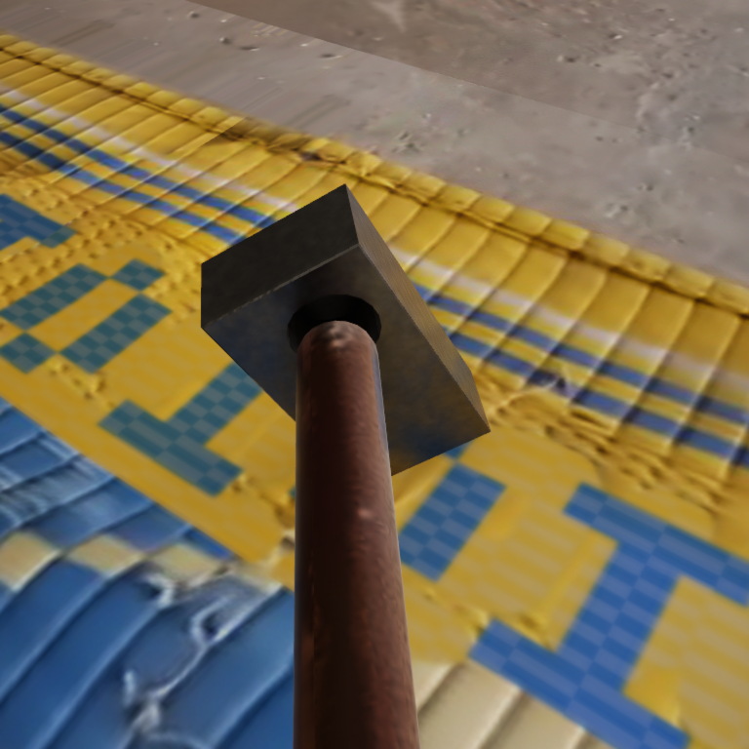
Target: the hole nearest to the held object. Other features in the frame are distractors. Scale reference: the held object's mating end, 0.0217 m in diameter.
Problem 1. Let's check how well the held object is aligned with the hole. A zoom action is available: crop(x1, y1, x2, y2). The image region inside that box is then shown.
crop(120, 210, 520, 610)
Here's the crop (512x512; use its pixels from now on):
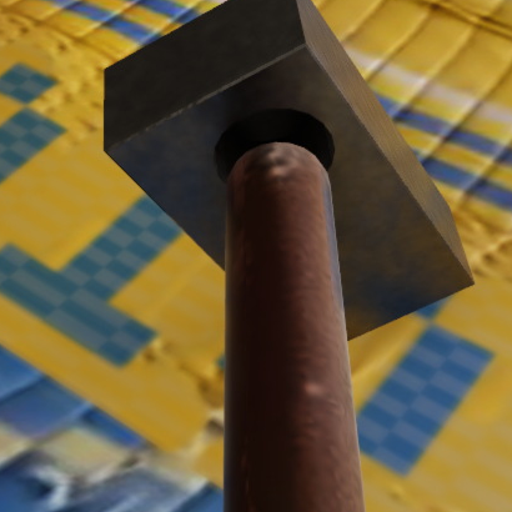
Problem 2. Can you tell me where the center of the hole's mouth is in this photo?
[274, 155]
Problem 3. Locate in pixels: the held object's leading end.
[277, 179]
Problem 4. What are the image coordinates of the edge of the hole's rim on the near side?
[266, 108]
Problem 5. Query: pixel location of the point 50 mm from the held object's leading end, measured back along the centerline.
[286, 359]
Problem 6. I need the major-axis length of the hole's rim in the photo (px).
121 px
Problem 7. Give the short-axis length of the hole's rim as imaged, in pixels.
90 px
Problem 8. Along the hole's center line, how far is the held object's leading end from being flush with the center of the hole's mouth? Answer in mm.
2.4 mm
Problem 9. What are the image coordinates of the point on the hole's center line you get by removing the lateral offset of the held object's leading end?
[275, 163]
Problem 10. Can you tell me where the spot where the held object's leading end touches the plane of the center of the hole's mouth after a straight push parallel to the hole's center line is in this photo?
[276, 172]
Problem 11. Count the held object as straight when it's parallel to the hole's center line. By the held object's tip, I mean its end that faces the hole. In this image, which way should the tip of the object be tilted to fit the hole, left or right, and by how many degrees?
Left, 4 degrees
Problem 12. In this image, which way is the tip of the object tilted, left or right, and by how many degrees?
Right, 4 degrees
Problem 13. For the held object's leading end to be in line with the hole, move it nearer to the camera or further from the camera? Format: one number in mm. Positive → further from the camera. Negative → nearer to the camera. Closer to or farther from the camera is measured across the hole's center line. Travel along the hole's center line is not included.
-4.7
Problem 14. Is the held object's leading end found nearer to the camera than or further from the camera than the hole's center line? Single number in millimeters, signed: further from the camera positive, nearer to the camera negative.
4.7
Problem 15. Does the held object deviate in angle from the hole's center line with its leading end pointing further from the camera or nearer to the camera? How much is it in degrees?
Further, 4°
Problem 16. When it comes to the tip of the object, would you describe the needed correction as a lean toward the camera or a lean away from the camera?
Toward
